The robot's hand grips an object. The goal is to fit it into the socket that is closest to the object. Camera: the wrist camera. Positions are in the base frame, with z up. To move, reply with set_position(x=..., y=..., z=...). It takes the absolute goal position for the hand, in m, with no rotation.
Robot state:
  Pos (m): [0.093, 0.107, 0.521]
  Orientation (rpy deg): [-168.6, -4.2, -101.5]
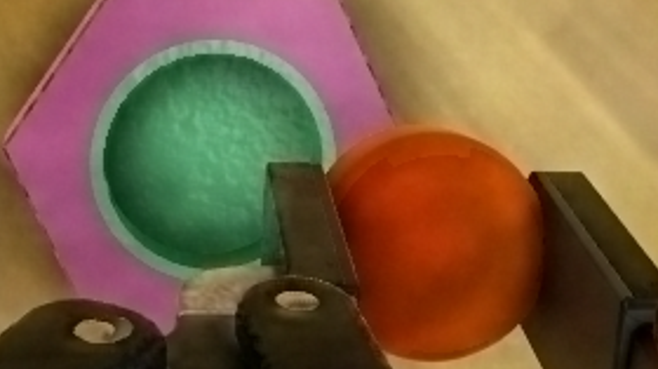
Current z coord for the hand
0.521
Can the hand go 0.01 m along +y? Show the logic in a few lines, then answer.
Now at [0.093, 0.107, 0.521]
Move by [0.000, 0.010, 0.000]
x: 0.093 + 0.000 = 0.093
y: 0.107 + 0.010 = 0.117
z: 0.521 + 0.000 = 0.521
=> set_position(x=0.093, y=0.117, z=0.521)
